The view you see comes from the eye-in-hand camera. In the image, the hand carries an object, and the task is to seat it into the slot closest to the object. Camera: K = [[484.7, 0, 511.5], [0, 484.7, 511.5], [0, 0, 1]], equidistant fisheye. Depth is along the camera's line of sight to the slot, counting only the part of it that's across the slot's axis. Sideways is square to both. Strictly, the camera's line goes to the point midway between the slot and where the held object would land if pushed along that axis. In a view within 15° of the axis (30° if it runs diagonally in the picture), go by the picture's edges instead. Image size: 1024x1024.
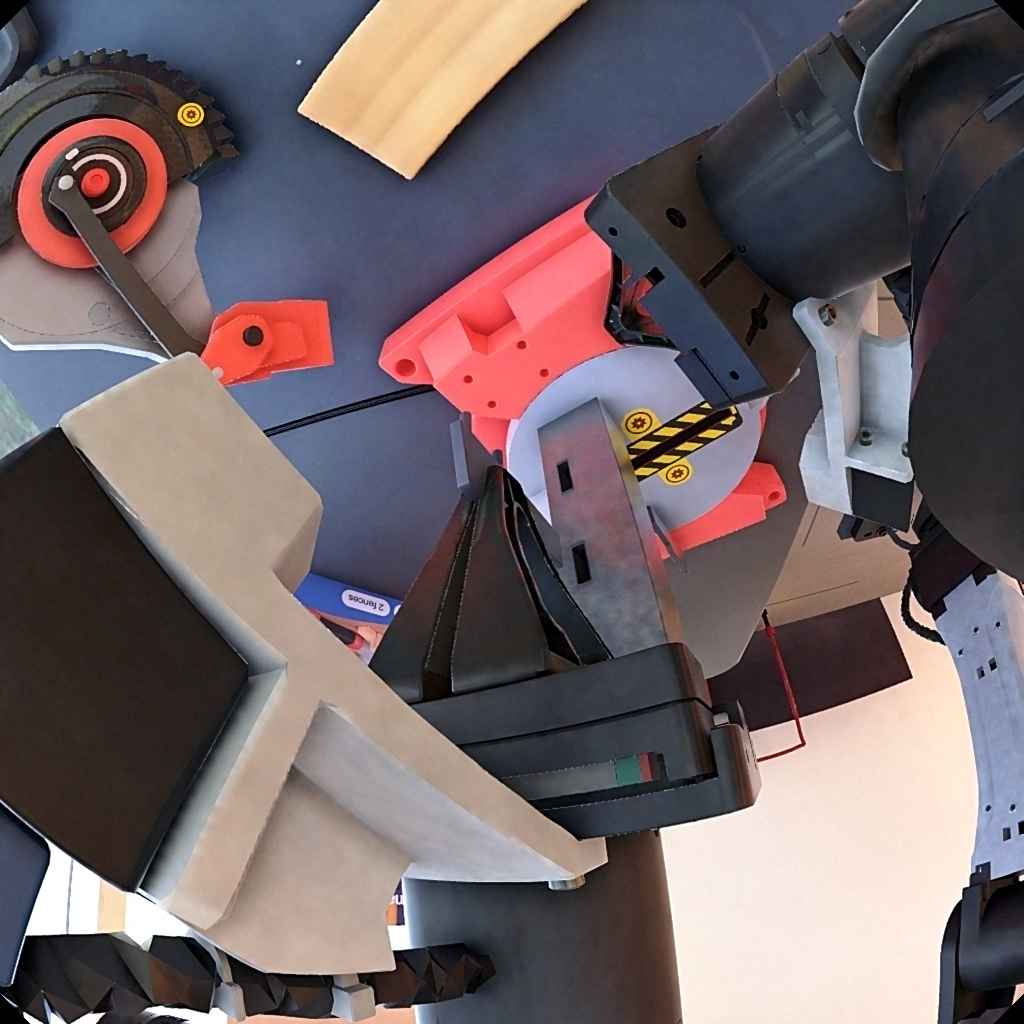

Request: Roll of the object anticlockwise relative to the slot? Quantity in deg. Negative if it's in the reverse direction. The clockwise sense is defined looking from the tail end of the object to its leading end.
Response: -1.0

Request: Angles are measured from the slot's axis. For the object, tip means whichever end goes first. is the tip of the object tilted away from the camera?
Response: yes

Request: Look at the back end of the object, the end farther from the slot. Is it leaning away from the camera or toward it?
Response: Toward it

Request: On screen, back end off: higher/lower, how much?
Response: Higher, 3.0°

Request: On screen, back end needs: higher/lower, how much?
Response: Lower, 3.0°

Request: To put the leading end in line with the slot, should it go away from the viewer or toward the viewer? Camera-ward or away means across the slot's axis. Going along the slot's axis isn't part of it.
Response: toward

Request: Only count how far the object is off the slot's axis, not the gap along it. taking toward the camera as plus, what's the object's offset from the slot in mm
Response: -2.2 mm

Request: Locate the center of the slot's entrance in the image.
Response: (581, 563)

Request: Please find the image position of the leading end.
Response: (557, 552)

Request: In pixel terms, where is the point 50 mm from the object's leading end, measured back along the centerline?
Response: (485, 473)

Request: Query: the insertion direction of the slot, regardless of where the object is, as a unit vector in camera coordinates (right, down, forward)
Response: [0.56, 0.52, 0.64]

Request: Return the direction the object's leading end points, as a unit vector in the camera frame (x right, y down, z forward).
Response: [0.49, 0.53, 0.69]

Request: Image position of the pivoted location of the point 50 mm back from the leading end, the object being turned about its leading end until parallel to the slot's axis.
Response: (474, 475)

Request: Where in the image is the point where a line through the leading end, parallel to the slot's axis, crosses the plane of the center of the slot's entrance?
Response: (572, 566)
